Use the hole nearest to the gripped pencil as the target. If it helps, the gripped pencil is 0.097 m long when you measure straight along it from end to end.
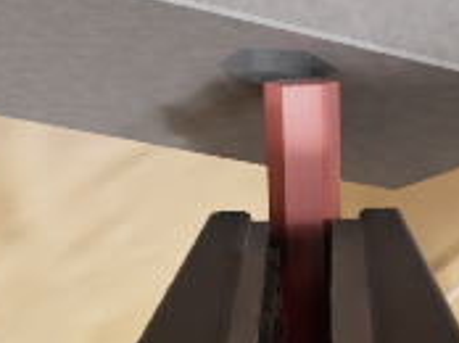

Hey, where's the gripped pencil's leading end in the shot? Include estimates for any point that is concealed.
(301, 82)
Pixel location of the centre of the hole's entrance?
(278, 67)
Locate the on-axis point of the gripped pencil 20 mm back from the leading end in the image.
(305, 271)
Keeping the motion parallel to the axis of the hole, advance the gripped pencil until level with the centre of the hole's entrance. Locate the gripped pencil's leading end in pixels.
(302, 62)
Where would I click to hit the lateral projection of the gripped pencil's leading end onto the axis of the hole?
(276, 86)
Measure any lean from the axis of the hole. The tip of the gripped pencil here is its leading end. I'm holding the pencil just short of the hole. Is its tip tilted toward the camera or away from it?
Toward the camera.
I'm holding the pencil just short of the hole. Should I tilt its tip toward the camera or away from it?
Away from the camera.
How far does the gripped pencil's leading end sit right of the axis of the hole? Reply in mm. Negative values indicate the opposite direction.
+2.5
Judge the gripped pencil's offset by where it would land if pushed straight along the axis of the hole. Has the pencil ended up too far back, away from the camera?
No
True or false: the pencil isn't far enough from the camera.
True
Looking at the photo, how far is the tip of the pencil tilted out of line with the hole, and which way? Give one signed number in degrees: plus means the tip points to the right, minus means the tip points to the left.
-4.8°
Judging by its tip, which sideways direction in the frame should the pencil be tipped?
Right
